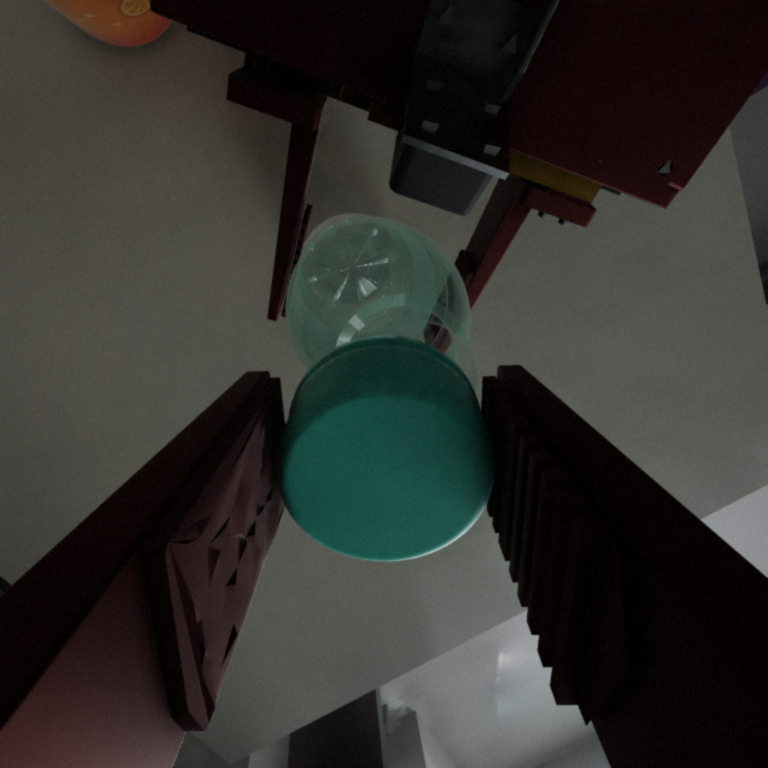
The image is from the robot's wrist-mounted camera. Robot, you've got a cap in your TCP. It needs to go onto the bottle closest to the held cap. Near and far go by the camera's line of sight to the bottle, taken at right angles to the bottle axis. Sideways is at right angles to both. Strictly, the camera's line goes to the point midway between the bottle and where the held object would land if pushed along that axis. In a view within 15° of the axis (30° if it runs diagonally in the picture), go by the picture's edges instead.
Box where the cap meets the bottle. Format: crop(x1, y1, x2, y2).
crop(200, 190, 540, 530)
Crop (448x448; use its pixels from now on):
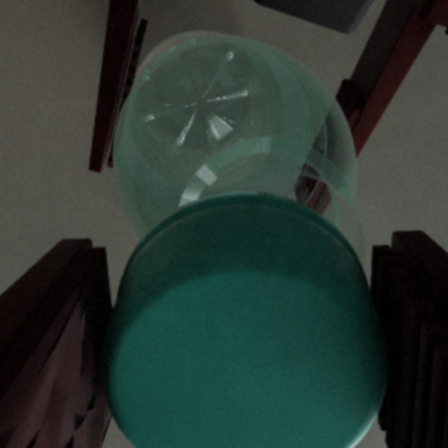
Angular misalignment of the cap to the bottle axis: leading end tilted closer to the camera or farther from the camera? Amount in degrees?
2° closer
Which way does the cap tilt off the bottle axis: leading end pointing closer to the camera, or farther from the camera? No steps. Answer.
closer
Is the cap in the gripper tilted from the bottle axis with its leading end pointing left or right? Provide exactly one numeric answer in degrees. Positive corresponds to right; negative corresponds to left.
+8
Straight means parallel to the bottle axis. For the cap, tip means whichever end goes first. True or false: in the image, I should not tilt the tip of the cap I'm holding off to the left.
False
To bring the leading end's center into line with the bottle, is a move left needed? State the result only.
no
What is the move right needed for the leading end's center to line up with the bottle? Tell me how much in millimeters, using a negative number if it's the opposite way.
+8
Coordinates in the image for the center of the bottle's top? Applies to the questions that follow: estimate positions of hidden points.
(267, 228)
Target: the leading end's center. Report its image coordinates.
(243, 308)
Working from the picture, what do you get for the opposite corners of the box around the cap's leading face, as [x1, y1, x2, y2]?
[120, 191, 367, 405]
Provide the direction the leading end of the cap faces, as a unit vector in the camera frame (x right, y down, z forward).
[-0.01, -0.43, 0.90]
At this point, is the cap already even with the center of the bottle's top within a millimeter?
no
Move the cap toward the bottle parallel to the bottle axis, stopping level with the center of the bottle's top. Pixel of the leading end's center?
(220, 231)
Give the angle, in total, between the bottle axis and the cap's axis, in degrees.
8
